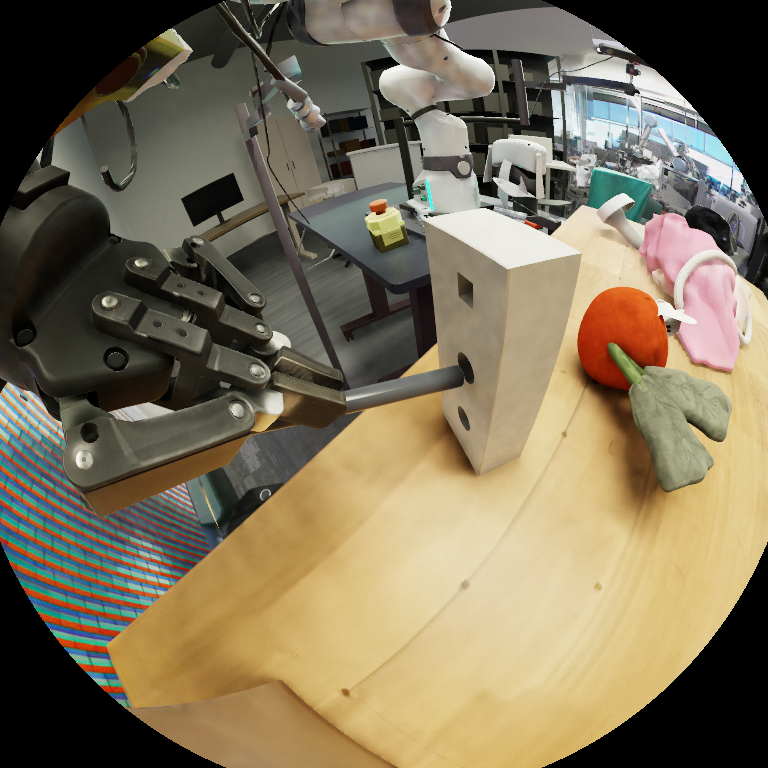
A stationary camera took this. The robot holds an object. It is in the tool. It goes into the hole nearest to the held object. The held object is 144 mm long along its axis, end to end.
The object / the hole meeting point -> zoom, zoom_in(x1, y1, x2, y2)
zoom_in(380, 310, 480, 410)
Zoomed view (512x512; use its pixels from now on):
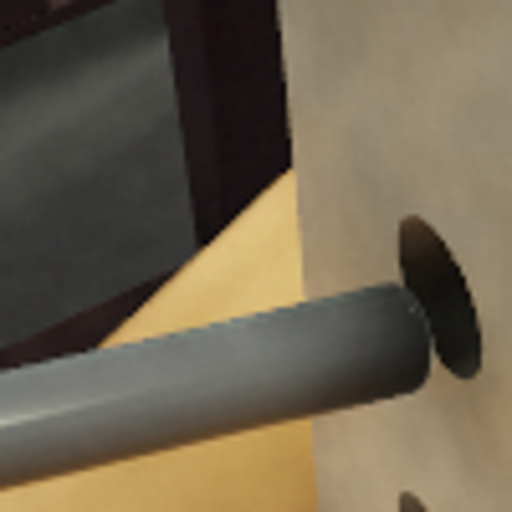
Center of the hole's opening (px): (438, 298)
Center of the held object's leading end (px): (417, 333)
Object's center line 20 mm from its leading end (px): (224, 380)
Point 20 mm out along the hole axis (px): (251, 369)
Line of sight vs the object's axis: 71°
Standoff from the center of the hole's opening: 0.2 cm
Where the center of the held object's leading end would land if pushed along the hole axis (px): (440, 324)

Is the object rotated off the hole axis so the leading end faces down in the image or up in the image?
Down

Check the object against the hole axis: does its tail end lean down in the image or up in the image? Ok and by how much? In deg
7° up

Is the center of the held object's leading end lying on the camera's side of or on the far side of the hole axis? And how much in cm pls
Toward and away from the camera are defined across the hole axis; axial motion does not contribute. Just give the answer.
0.2 cm to the far side

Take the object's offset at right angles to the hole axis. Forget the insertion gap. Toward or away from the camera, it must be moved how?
Toward the camera

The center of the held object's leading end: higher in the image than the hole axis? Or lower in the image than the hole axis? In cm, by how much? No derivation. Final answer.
0.2 cm lower
